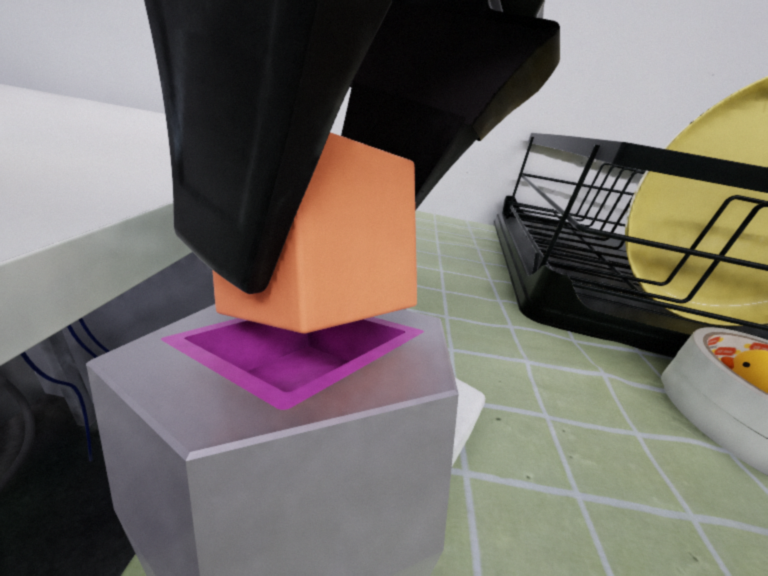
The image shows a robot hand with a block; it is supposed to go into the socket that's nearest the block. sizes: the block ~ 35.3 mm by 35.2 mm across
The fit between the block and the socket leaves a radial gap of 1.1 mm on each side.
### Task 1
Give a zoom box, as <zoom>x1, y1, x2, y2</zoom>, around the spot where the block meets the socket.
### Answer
<zoom>130, 80, 560, 510</zoom>
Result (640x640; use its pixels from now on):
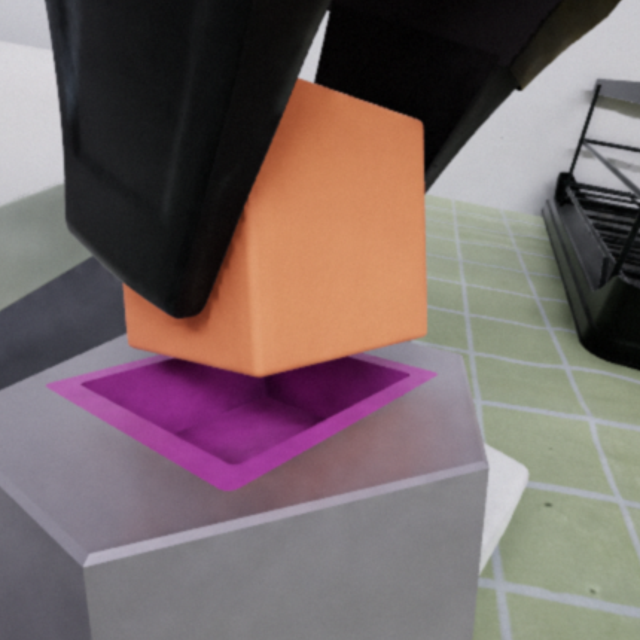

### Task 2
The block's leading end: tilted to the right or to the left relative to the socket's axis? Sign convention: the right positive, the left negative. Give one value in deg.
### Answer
2

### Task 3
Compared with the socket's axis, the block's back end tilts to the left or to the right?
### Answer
left

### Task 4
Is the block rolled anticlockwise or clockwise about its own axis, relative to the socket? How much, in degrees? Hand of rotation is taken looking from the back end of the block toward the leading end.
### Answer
4° clockwise

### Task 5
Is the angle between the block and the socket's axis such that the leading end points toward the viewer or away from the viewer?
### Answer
toward

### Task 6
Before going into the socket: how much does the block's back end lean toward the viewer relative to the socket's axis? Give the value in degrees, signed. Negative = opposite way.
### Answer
-8

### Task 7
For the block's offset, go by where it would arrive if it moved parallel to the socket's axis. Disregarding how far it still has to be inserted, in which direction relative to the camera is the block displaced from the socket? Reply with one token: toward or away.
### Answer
away

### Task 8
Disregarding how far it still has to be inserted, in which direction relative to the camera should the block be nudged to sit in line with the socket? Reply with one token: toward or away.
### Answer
toward

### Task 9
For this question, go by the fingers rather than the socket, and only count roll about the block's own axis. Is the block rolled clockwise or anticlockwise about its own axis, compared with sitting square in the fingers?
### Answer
clockwise
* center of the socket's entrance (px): (254, 378)
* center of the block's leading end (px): (282, 343)
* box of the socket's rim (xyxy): [77, 333, 412, 467]
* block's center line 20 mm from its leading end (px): (276, 220)
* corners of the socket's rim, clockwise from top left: (77, 383), (264, 333), (412, 374), (235, 467)
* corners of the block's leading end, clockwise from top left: (125, 349), (294, 323), (430, 337), (258, 381)
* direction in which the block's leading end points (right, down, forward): [0.02, 0.99, 0.11]
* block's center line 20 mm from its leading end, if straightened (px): (280, 220)
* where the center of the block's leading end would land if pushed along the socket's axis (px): (282, 374)
